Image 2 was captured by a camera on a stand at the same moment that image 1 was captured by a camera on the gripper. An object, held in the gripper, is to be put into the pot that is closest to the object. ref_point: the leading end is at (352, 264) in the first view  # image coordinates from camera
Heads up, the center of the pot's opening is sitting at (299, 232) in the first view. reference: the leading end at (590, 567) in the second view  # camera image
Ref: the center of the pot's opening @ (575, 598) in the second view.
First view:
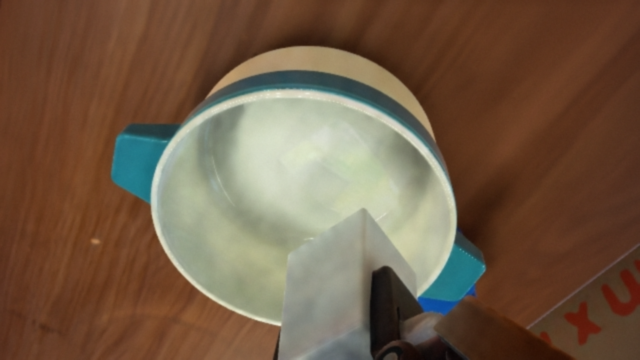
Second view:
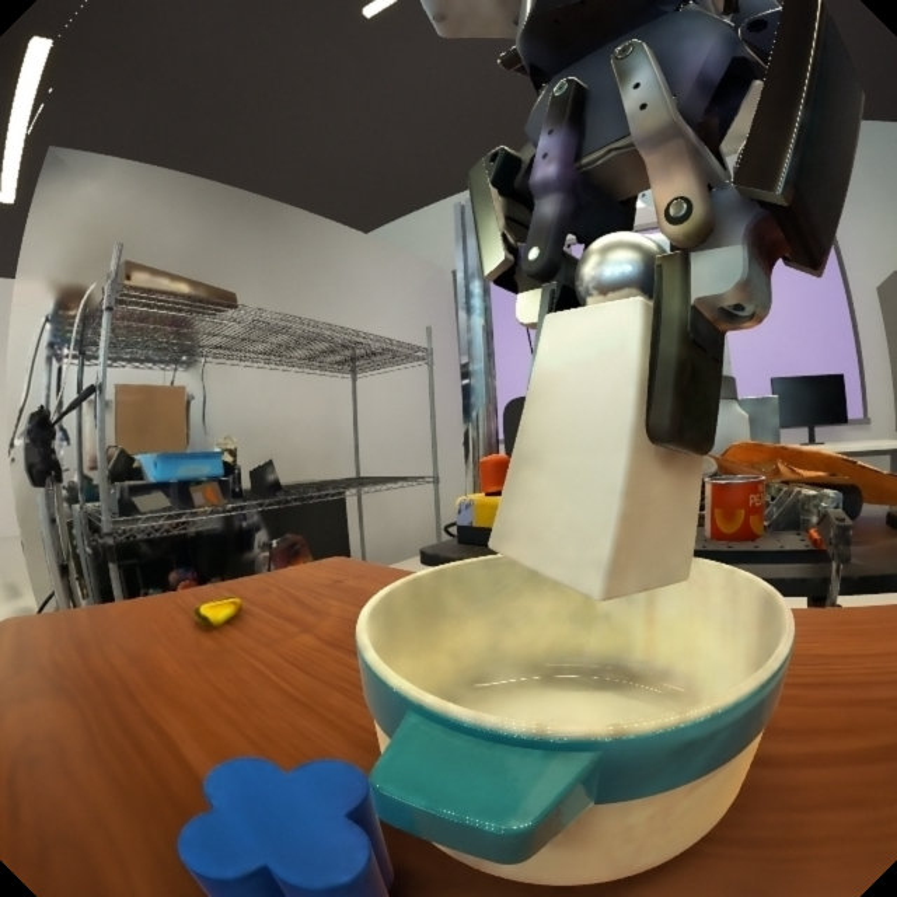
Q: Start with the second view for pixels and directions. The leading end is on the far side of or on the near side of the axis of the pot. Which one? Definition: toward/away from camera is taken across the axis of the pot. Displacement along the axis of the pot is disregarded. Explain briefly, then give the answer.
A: The second view: leading end at (590, 567), pot at (575, 598)
The first view: leading end at (352, 264), pot at (299, 232)
Let g be the gap along the axis, d the offset away from the second view's camera, and s the offset to the right in the second view
s ≈ 3.6 mm
In the second view it looks 7.3 mm out along the axis: 0.94 g + 0.35 d - 0.01 s = 7.3
In the first view it looks 21.8 mm across the axis (right is positive): -1.0 d + 0.01 s = 21.8
Solving: g = 15.9 mm, d = -21.8 mm
Answer: Near side

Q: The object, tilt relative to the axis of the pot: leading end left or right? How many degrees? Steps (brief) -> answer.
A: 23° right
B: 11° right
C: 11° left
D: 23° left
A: Leading end at (590, 567)
50 mm back along its center line: (623, 352)
If it were straight, that would be at (581, 349)
The difference has a component of 41.9 px right
At about 4.26 px/mm, that's 41.9 / 4.26 = 9.8 mm
Its back end leans asin(9.8 / 50) = 11° that way, so its leading end points left
Answer: C

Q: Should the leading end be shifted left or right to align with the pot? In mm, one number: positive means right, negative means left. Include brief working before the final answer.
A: Leading end at (590, 567), pot at (575, 598)
Gap along the axis ≈ 15.9 mm
Pushed straight in, it lands at (587, 629)
Its miss has a component of 13.3 px right
Scale that way ≈ 3.73 px/mm
Offset = 13.3 / 3.73 = 3.6 mm
Answer: -3.6

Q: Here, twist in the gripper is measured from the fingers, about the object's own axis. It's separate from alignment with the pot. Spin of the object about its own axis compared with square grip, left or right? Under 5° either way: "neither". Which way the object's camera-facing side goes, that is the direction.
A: neither

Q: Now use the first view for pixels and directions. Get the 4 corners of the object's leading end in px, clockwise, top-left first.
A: (286, 253), (364, 205), (418, 275), (341, 316)

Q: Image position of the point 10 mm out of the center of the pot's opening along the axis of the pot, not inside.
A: (296, 249)

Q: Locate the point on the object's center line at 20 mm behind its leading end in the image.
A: (351, 296)

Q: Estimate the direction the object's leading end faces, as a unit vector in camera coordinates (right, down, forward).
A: [0.07, -0.39, 0.92]

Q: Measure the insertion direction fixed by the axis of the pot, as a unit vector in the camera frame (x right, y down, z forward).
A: [0.09, -0.57, 0.82]

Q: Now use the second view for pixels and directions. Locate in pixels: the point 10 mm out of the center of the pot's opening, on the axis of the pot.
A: (576, 566)

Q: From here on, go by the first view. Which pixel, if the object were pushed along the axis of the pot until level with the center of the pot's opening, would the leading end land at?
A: (353, 236)
